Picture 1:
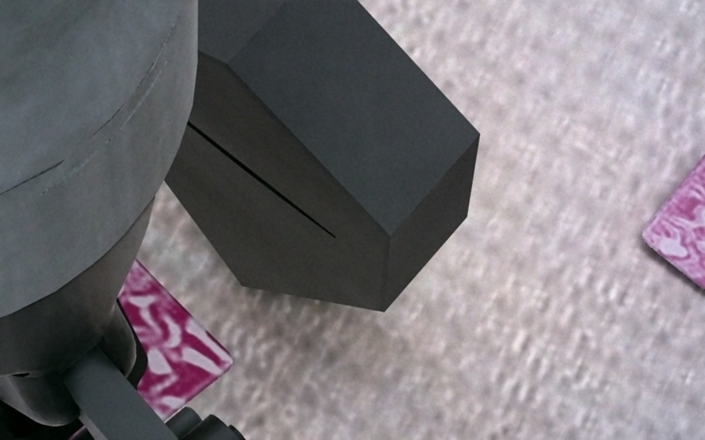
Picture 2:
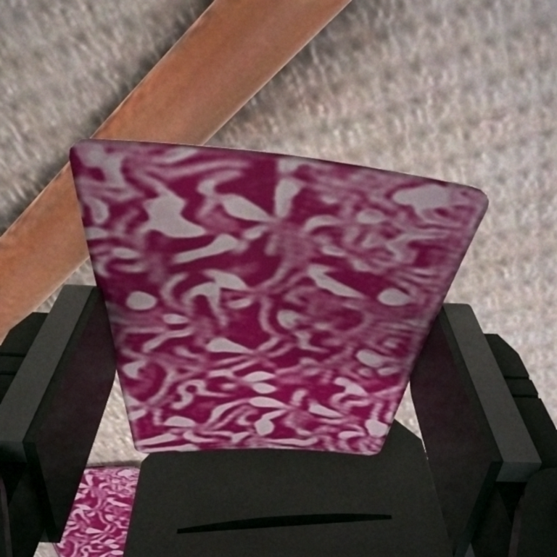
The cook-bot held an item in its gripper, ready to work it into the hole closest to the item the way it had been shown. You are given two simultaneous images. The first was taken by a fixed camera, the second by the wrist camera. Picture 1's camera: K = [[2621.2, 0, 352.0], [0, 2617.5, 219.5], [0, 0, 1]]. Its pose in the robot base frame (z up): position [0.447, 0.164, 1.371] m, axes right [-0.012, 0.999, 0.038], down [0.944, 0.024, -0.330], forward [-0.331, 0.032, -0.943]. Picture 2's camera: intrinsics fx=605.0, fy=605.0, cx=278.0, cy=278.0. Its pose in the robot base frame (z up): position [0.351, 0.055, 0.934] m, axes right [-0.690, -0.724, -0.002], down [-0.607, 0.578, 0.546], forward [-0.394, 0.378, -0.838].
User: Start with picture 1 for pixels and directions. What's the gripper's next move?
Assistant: Swing the item's tail end 10° right and 12° to the far side, pivoting on its leading end. Move the item 2.5 mm left and 3.7 mm to the far side. Then slide it straight in.
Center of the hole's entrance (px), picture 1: (232, 158)
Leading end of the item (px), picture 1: (148, 266)
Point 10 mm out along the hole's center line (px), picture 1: (202, 190)
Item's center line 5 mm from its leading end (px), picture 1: (131, 279)
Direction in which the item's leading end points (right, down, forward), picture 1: [0.70, -0.53, 0.48]
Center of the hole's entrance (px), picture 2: (283, 521)
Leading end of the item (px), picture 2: (260, 452)
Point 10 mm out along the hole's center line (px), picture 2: (280, 497)
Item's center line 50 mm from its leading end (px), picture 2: (266, 323)
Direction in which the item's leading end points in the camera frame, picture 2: [-0.05, 0.68, 0.73]
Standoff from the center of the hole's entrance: 31.6 mm
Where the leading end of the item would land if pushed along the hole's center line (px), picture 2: (271, 531)
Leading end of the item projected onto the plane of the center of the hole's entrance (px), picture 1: (243, 162)
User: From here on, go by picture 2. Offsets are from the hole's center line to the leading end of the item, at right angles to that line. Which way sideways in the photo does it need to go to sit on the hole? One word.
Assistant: right
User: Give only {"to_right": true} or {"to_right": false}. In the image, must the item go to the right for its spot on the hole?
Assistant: {"to_right": true}
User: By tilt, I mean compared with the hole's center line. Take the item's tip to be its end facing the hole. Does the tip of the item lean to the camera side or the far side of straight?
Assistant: It leans to the far side, by 15°.
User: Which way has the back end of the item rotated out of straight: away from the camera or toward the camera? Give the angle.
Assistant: Toward the camera, 15°
